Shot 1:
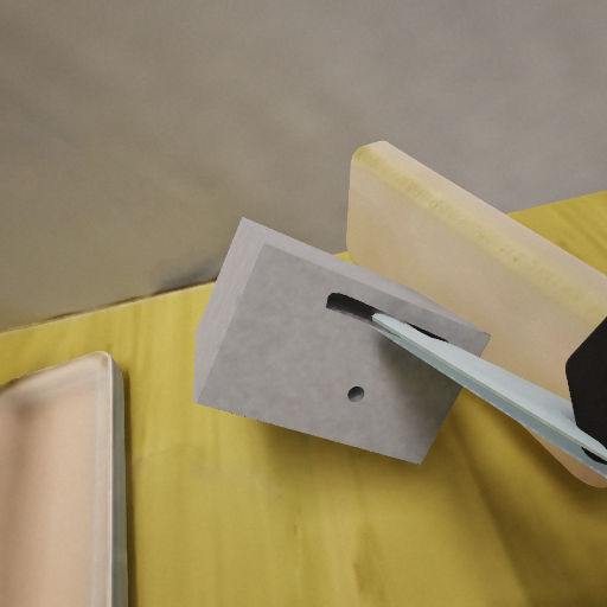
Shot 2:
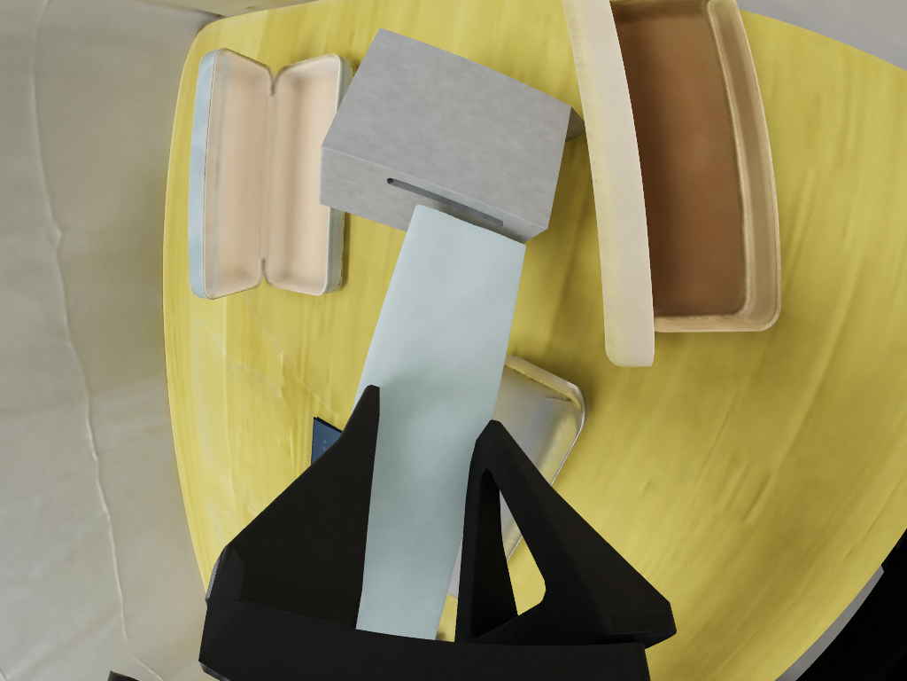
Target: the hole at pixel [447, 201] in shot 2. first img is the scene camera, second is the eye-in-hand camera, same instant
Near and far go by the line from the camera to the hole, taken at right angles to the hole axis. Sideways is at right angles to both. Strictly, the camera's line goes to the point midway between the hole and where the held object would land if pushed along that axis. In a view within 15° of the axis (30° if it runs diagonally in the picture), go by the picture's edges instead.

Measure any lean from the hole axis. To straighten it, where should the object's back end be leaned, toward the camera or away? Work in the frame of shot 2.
It should be leaned away from the camera.

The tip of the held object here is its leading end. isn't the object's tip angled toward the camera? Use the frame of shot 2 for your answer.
no

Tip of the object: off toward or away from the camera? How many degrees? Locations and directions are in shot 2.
Away, 6°

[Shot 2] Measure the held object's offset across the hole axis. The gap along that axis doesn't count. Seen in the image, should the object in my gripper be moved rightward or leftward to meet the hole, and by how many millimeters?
Leftward, 11.1 mm

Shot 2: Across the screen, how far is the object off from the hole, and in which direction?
11.1 mm to the right

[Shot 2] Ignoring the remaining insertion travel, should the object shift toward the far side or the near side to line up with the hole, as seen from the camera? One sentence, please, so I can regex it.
It should shift toward the near side.
